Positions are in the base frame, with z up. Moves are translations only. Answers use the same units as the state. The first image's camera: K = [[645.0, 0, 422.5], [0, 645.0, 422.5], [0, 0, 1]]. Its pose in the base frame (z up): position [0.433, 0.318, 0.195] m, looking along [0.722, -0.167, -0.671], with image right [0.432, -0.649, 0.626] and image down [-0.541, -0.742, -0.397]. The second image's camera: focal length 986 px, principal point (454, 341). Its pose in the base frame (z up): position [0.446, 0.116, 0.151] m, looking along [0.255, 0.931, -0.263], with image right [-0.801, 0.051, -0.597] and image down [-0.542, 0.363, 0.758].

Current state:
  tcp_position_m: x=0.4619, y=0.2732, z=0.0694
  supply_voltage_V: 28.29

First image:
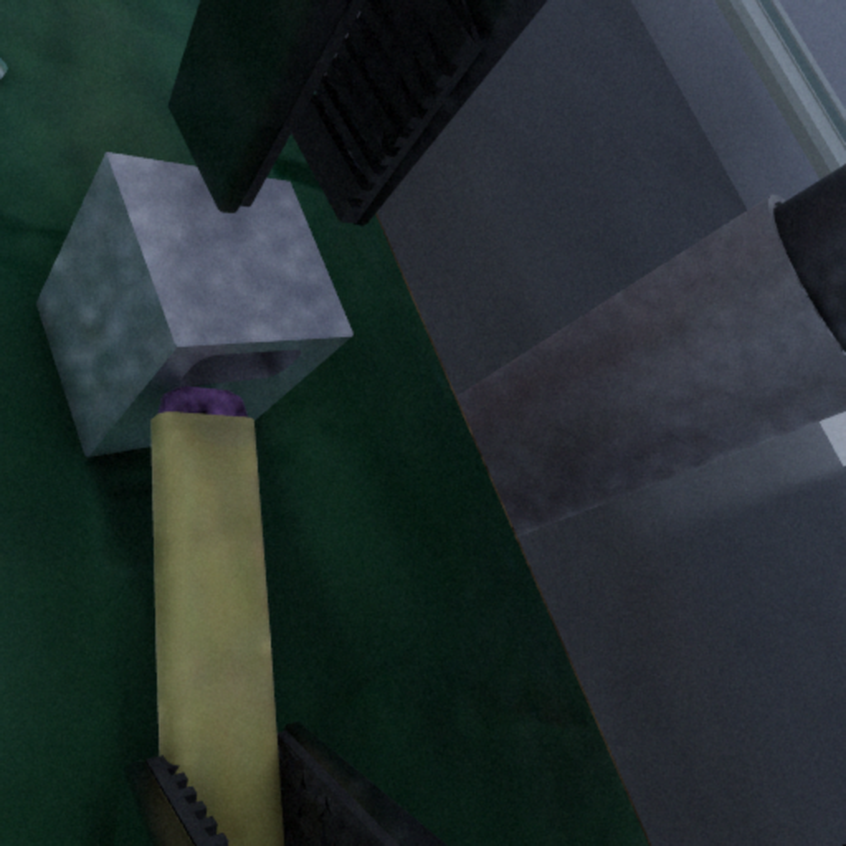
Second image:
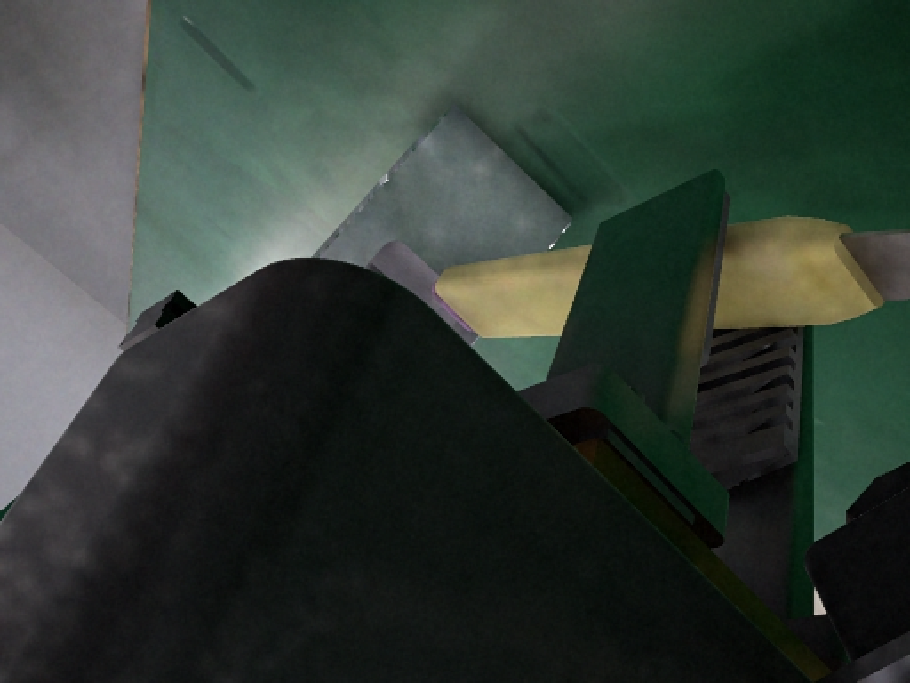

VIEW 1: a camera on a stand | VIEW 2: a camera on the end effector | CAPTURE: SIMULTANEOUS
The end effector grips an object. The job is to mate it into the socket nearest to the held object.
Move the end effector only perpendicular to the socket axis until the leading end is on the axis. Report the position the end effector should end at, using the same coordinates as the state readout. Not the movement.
x=0.4698, y=0.2692, z=0.0724
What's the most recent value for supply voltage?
28.29 V
